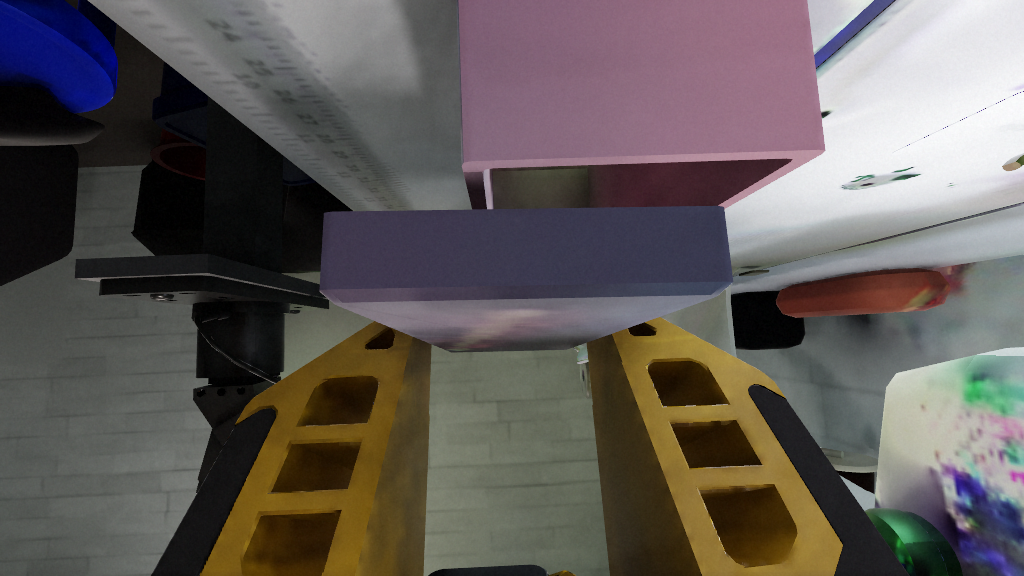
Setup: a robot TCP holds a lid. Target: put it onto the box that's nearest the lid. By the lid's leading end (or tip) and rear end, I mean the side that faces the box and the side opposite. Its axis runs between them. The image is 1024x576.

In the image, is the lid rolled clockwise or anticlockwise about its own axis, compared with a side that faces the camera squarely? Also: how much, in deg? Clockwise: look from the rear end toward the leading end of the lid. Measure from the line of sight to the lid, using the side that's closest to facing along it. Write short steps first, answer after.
Across its leading end, its midline runs from x=419, y=300 to x=604, y=296
Square to the camera, that would run from x=420, y=301 to x=605, y=296
So it's rolled about 2° clockwise
Answer: clockwise, 2°
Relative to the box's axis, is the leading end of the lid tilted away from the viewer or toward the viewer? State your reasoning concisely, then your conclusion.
If it were straight, the lid would be seen about 85° from end-on
It's seen about 81° from end-on
Its rear end leans 85 - 81 = 4° toward the viewer, so its leading end points away from the viewer
Answer: away
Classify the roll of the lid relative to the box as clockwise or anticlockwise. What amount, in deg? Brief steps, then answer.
Across its leading end, its midline runs from x=419, y=300 to x=604, y=296
Matched to the box, that would run from x=419, y=300 to x=604, y=296
So it's rolled about 0°
Answer: 0°
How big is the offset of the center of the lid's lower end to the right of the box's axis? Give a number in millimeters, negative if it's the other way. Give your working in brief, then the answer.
Leading end at x=512, y=298, box at x=568, y=253
Gap along the axis ≈ 8.2 mm
Pushed straight on, it lands at x=510, y=257
Its miss has a component of 57.6 px to the left
Scale that way ≈ 5.09 px/mm
Offset = 57.6 / 5.09 = 11.3 mm
Answer: -11.3
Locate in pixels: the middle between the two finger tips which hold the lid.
x=510, y=310
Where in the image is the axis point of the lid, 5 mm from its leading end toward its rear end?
x=513, y=323
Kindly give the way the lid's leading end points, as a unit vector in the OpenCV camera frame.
[-0.03, -0.98, 0.19]
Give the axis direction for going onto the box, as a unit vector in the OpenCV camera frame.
[-0.04, -0.99, 0.10]
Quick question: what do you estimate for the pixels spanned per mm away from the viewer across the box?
1.0
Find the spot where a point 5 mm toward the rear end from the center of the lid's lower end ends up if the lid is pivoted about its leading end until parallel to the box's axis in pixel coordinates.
x=513, y=324
